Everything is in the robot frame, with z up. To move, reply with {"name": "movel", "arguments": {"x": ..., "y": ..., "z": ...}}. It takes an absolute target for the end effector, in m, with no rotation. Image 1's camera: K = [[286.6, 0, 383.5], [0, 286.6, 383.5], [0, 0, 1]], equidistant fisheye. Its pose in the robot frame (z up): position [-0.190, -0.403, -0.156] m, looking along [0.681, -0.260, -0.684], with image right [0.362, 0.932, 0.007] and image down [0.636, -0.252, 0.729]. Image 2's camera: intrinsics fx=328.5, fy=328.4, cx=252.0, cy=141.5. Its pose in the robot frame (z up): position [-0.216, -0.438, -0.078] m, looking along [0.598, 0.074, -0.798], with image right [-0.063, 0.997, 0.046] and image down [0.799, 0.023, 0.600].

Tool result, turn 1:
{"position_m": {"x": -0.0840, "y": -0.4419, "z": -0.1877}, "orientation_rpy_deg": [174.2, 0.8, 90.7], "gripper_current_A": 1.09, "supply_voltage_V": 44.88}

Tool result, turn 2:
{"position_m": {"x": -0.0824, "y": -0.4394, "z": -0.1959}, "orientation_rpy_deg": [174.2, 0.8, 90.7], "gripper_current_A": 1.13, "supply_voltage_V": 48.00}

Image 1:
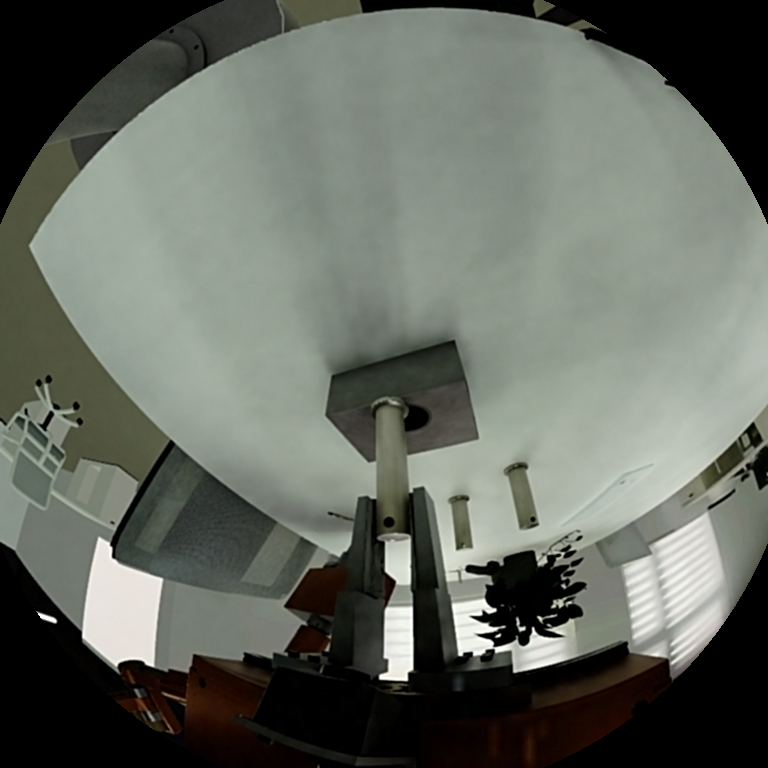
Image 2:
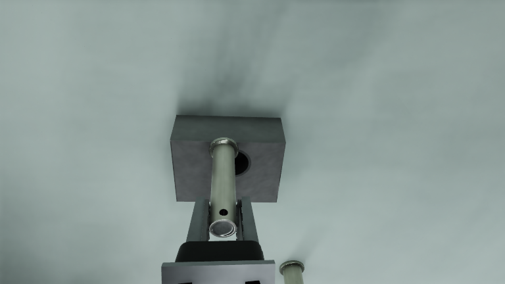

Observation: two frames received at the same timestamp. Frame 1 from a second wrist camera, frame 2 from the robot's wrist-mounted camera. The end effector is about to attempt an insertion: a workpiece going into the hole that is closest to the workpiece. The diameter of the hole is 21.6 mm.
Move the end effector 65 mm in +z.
{"name": "movel", "arguments": {"x": -0.0824, "y": -0.4394, "z": -0.1309}}

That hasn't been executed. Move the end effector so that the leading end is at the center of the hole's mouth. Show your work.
Now at {"x": -0.0824, "y": -0.4394, "z": -0.1959}
Move by {"x": 0.0122, "y": 0.0057, "z": -0.0002}
x: -0.0824 + 0.0122 = -0.0702
y: -0.4394 + 0.0057 = -0.4337
z: -0.1959 - 0.0002 = -0.1961
=> {"name": "movel", "arguments": {"x": -0.0702, "y": -0.4337, "z": -0.1961}}
